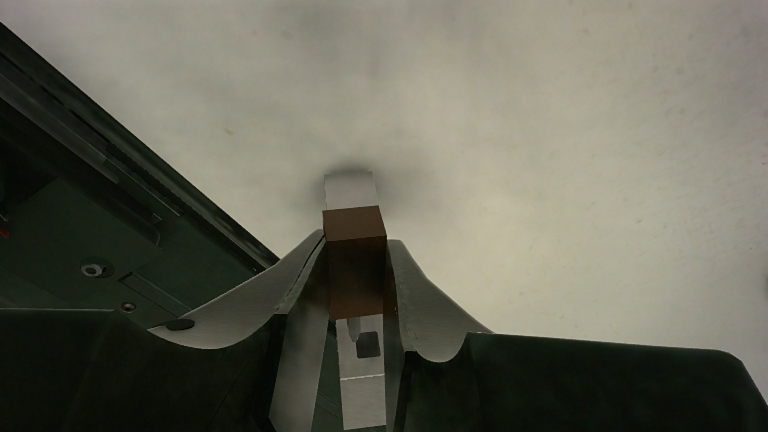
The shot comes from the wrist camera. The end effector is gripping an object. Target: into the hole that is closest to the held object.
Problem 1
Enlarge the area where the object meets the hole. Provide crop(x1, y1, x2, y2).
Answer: crop(250, 280, 390, 420)
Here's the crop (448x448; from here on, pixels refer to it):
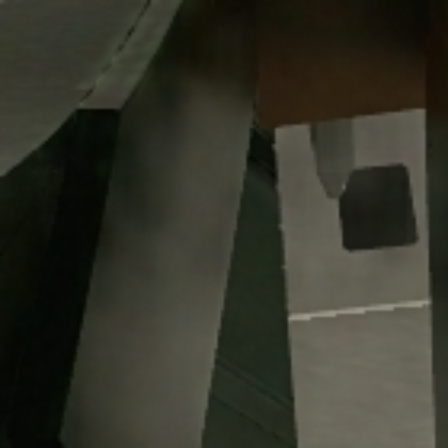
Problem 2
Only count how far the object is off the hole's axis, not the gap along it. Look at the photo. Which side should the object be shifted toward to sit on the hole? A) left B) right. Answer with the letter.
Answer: B
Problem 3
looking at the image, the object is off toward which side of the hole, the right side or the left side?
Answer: the left side
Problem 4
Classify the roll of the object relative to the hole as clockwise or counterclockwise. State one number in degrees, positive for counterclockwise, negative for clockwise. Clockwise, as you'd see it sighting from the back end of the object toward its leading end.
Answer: 3
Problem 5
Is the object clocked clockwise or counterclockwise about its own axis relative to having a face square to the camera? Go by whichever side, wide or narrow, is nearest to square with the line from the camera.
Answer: counterclockwise
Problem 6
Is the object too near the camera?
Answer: Yes
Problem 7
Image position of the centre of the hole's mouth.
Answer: (376, 206)
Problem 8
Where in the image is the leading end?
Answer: (331, 186)
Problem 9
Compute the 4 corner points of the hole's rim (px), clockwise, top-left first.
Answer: (334, 170), (407, 163), (419, 244), (343, 252)
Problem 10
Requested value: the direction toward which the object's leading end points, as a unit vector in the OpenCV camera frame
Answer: [-0.03, 0.75, 0.66]
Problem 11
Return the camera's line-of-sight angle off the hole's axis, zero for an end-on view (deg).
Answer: 34°
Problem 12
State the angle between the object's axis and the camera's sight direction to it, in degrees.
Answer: 35°
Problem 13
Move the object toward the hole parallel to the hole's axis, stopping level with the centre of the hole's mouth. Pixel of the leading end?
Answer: (334, 245)
